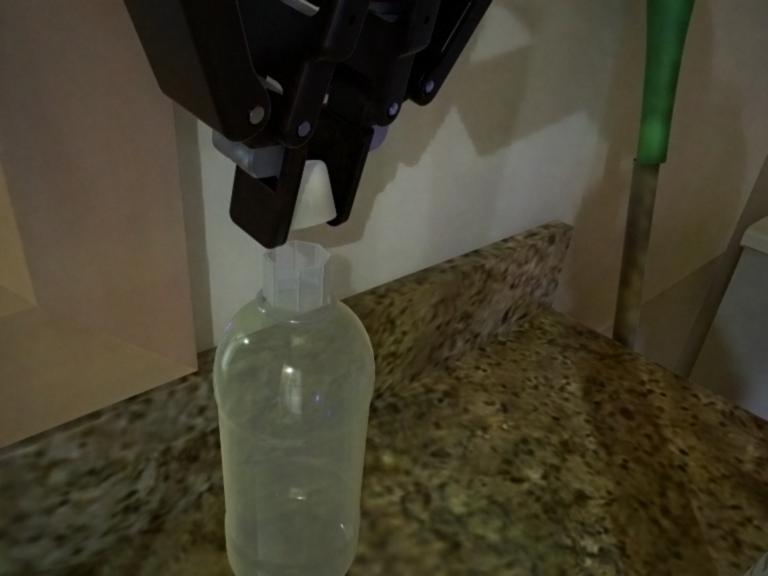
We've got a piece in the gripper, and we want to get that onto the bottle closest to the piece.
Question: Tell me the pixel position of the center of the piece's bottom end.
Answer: (296, 222)
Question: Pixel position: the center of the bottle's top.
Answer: (297, 254)
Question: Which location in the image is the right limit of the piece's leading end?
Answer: (336, 215)
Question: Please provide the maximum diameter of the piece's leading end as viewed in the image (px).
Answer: 82 px
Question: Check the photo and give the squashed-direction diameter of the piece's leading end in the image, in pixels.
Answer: 13 px
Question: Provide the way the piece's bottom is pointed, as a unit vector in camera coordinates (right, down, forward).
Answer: [0.16, 0.94, 0.29]
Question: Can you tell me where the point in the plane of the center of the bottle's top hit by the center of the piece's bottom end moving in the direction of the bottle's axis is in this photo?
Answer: (296, 243)
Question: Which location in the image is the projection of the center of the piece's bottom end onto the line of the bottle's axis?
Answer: (297, 233)
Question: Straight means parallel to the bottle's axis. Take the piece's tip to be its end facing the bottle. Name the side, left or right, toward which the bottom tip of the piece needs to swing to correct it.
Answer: left
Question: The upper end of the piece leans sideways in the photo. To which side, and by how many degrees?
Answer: Left, 12°
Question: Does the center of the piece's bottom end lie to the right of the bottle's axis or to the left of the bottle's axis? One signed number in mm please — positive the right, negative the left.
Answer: 0
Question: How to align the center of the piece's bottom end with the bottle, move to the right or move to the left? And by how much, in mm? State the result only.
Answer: 0 mm
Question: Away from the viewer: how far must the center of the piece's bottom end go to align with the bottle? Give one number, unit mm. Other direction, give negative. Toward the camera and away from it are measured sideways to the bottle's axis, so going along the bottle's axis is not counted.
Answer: -9
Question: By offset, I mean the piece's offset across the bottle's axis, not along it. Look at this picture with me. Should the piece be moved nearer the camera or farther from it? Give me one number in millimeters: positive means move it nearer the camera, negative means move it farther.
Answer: +9 mm
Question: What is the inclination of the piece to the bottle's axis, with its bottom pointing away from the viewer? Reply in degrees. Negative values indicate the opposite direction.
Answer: -15
